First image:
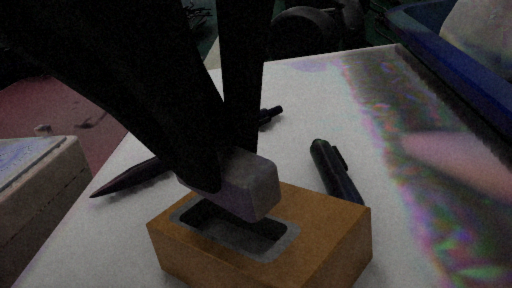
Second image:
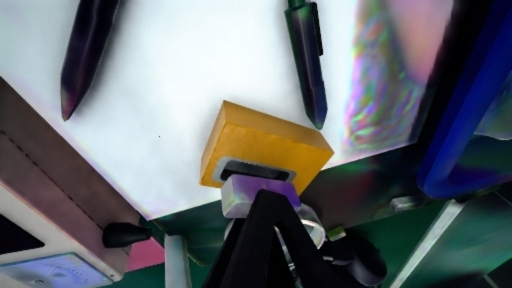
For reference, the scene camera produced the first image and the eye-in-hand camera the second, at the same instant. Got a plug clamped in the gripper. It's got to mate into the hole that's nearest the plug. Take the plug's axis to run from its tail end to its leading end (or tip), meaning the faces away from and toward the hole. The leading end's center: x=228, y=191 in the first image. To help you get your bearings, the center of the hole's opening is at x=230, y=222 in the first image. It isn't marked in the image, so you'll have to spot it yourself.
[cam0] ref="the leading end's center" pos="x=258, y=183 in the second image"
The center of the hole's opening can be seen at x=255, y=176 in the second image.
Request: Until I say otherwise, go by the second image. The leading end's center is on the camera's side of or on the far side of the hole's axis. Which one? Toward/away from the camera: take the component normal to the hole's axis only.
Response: camera's side

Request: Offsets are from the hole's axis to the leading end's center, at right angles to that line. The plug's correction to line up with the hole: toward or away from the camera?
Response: Away

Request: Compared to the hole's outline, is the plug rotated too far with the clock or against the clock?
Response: with

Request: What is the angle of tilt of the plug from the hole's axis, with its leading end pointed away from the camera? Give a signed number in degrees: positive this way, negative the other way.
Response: -9

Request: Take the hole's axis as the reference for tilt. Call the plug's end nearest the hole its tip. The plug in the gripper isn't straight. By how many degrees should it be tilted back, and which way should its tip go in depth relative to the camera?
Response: 9°, tip away from the camera

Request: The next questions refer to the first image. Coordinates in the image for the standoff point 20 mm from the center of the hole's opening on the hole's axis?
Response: x=218, y=172

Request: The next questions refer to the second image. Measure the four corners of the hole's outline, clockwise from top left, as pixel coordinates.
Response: x=228, y=159, x=291, y=172, x=278, y=190, x=218, y=179

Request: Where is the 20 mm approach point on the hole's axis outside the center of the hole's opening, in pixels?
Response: x=262, y=206

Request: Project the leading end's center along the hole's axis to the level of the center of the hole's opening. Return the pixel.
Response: x=255, y=170

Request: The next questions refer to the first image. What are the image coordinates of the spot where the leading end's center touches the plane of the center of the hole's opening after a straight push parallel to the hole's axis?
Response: x=233, y=214
